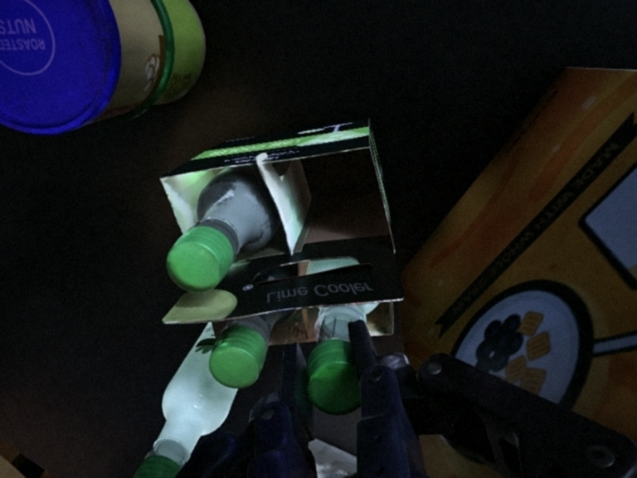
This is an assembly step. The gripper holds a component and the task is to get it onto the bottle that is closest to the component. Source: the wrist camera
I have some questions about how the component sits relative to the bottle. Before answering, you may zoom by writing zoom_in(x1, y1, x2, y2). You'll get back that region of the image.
zoom_in(280, 320, 390, 430)
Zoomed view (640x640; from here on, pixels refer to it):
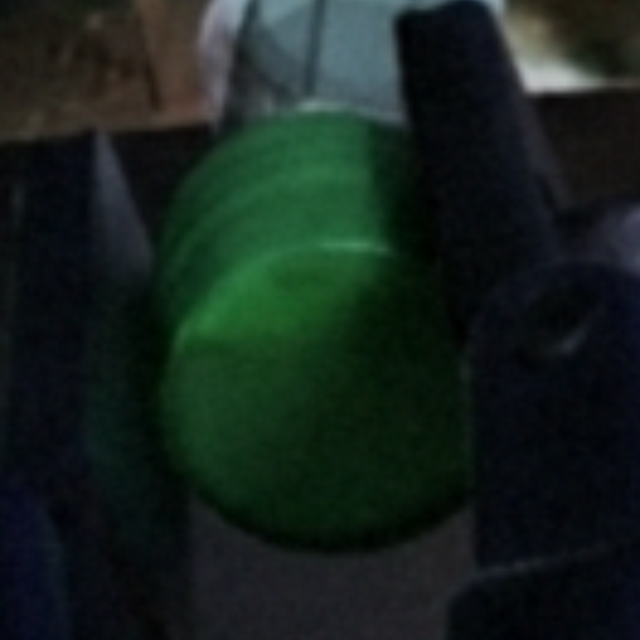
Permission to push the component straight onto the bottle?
No. Tilt the component's rear end 7° to the left and 8° further from the camera, pivoting on its leading end. Then push it straight on.
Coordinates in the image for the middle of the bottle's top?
(339, 196)
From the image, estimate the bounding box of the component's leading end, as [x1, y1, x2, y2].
[152, 103, 495, 411]
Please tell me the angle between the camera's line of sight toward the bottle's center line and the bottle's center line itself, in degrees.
38°
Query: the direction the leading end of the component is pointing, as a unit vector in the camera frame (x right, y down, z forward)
[-0.01, -0.27, 0.96]
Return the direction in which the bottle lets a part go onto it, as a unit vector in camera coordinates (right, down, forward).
[0.11, -0.39, 0.92]
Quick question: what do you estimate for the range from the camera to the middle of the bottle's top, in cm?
19.2 cm
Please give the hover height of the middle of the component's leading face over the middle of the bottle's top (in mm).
7 mm
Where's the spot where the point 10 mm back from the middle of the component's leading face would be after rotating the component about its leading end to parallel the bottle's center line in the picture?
(313, 355)
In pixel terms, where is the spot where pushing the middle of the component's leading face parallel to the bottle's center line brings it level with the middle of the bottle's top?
(331, 196)
